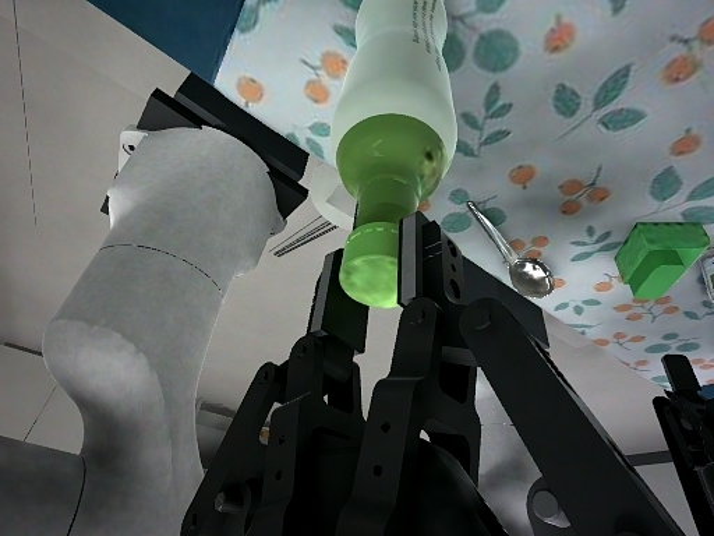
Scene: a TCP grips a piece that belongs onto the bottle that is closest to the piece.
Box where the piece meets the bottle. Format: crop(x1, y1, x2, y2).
crop(310, 150, 470, 310)
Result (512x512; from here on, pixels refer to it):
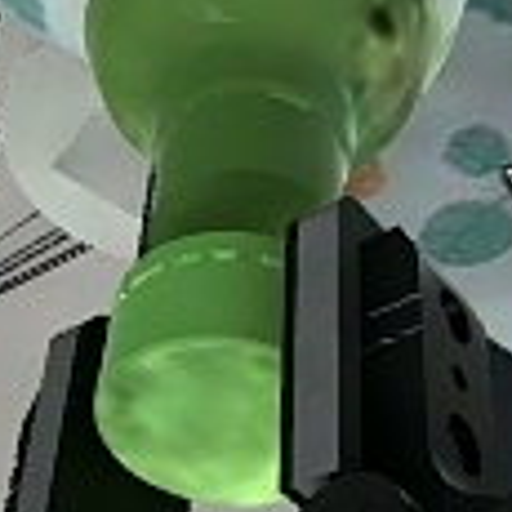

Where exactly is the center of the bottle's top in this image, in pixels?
(244, 242)

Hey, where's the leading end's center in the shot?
(237, 324)

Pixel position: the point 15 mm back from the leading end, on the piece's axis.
(224, 420)

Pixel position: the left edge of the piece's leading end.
(113, 310)

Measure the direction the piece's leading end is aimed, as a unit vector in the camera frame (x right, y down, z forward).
[0.14, -0.75, 0.65]

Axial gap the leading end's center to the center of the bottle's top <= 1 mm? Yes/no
no

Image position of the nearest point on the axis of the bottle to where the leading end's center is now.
(236, 334)

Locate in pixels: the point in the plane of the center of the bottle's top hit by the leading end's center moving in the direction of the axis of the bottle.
(245, 231)

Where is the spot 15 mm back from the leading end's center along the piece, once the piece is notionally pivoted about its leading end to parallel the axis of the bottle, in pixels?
(229, 424)

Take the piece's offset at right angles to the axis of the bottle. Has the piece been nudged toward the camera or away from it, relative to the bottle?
Toward it

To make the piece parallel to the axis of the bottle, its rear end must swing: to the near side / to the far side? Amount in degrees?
far side, 3°

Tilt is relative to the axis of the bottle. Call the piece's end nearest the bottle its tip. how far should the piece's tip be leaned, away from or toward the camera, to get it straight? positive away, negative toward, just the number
-3°
